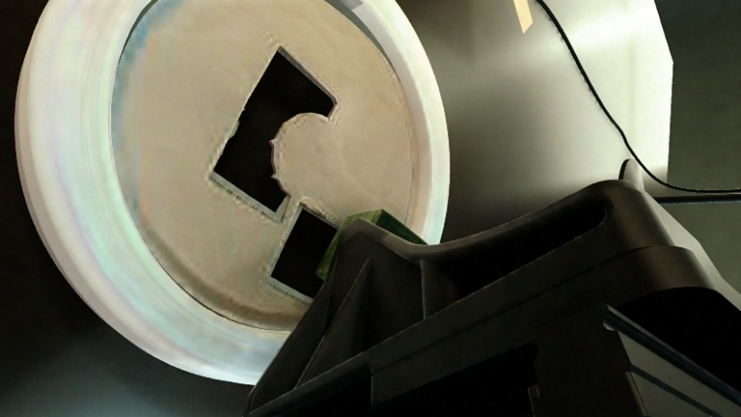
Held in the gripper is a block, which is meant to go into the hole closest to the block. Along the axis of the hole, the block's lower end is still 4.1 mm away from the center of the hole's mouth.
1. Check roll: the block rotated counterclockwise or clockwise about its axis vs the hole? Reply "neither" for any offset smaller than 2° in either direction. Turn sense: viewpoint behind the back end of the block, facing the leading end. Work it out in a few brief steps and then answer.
Across its leading end, its midline runs from (340, 292) to (370, 233)
Matched to the hole, that would run from (343, 294) to (366, 231)
So it's rolled about 7° clockwise
So: clockwise
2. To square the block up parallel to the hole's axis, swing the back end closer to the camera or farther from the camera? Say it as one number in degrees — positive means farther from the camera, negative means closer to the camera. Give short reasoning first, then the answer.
If it were straight, the block would be seen about 43° from end-on
It's seen about 30° from end-on
Its back end leans 43 - 30 = 13° closer to the camera, so its leading end points farther from the camera
So: +13
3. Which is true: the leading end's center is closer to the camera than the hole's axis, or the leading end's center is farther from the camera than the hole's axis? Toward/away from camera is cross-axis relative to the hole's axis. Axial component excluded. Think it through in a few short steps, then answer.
Leading end at (355, 261), hole at (317, 259)
Gap along the axis ≈ 4.1 mm
Pushed straight in, it lands at (349, 261)
Its miss has a component of 31.9 px farther from the camera
Scale that way ≈ 1.8 px/mm
Offset = 31.9 / 1.8 = 17.7 mm
So: farther
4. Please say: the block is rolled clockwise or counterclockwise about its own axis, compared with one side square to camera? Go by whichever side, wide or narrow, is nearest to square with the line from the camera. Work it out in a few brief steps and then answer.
Across its leading end, its midline runs from (340, 292) to (370, 233)
Square to the camera, that would run from (356, 296) to (354, 228)
So it's rolled about 32° clockwise
So: clockwise
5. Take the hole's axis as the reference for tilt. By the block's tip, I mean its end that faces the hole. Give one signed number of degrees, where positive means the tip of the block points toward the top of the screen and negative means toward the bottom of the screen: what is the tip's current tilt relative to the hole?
-3
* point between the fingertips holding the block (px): (382, 240)
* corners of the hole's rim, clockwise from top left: (300, 201), (360, 240), (333, 314), (265, 283)
